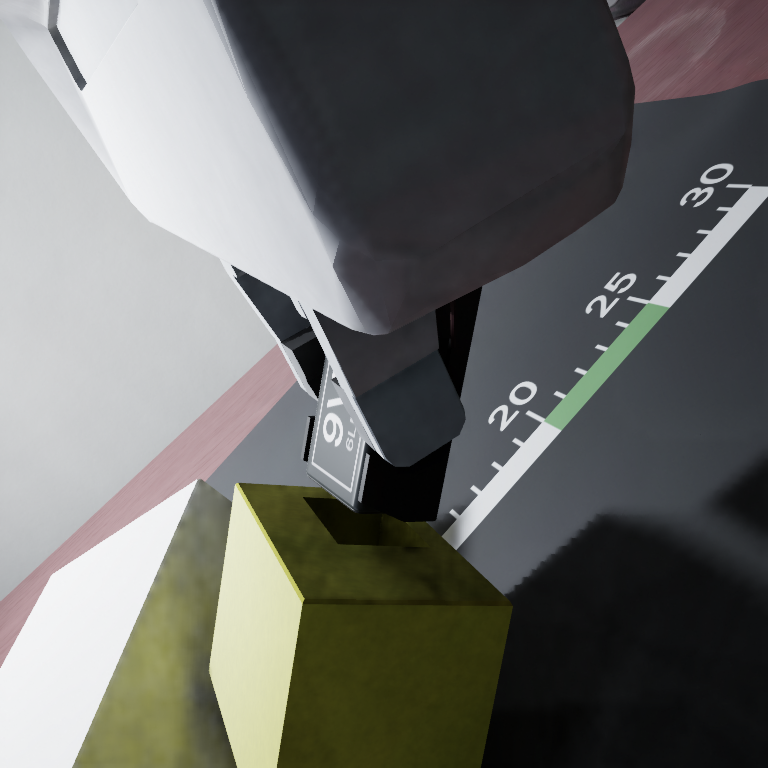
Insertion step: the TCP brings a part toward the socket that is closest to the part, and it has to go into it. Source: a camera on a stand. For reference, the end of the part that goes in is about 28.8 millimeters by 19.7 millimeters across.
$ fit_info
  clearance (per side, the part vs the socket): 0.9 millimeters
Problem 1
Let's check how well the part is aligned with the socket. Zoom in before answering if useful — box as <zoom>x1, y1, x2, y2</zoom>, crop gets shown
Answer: <zoom>260, 390, 490, 620</zoom>
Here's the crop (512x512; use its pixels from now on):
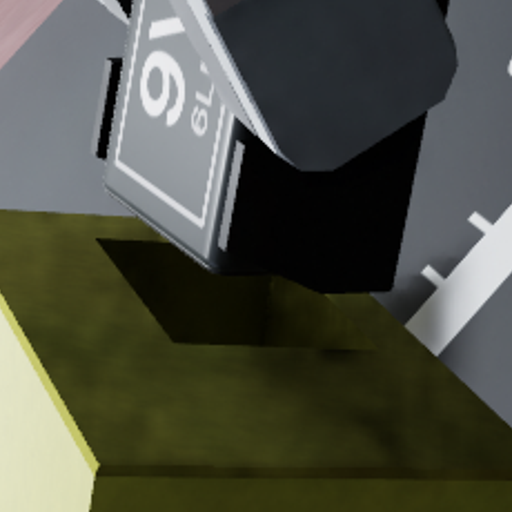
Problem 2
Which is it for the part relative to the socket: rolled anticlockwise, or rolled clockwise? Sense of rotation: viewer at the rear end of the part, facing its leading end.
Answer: Anticlockwise
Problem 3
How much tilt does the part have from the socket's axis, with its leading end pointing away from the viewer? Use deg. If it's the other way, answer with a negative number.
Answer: 1
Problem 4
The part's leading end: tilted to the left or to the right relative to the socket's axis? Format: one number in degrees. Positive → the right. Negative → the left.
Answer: -1
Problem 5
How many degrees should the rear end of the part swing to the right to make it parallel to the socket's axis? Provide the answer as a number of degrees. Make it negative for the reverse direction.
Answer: -1
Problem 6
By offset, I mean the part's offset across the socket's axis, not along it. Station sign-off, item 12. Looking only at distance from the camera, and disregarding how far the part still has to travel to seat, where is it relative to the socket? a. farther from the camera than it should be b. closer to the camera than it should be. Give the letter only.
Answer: b
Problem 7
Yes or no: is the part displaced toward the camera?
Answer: Yes
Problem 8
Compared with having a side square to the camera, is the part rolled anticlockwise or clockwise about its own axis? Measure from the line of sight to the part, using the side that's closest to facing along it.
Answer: Anticlockwise
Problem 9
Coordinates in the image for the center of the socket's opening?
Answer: (230, 291)
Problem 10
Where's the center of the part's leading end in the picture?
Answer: (235, 242)
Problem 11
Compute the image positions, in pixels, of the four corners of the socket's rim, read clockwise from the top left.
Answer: (94, 238), (278, 247), (380, 350), (173, 343)
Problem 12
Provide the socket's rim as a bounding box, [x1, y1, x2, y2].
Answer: [94, 238, 380, 350]
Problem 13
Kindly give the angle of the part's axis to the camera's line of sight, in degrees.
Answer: 73
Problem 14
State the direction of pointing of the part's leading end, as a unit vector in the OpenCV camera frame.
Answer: [-0.18, 0.97, 0.18]
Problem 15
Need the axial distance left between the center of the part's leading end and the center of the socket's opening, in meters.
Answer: 0.0072
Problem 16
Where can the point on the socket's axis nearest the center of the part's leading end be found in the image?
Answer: (241, 224)
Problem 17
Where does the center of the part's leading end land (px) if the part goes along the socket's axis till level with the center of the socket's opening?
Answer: (224, 311)
